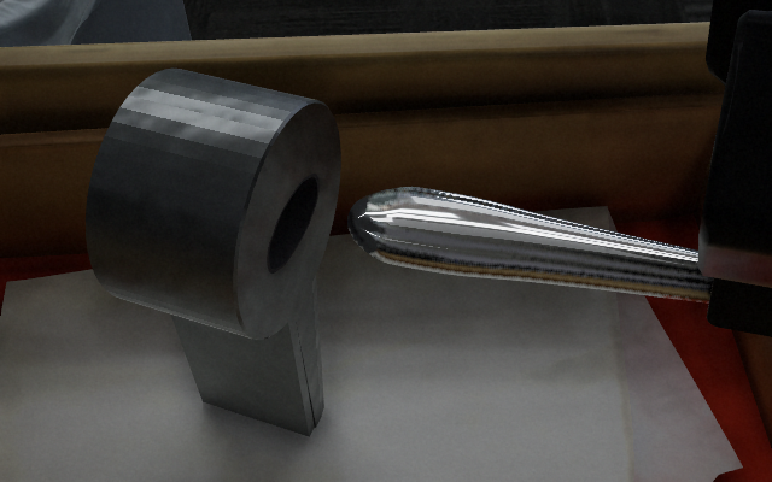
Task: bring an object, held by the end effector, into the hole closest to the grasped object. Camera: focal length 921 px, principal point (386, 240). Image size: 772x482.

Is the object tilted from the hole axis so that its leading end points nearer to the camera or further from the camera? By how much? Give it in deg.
4 deg further
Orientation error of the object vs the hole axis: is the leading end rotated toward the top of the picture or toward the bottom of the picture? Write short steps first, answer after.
Leading end at (349, 214)
50 mm back along its center line: (571, 257)
If it were straight, that would be at (569, 272)
The difference has a component of 14.0 px toward the top of the picture
At about 4.8 px/mm, that's 14.0 / 4.8 = 2.9 mm
Its tail end leans asin(2.9 / 50) = 3° that way, so its leading end points toward the bottom of the picture
So: down
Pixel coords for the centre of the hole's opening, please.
(294, 221)
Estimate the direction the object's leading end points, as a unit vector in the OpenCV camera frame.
[-0.93, -0.19, 0.32]
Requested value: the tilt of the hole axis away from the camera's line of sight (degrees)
70
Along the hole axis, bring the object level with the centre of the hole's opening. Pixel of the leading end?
(300, 201)
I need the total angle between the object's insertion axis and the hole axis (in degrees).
5
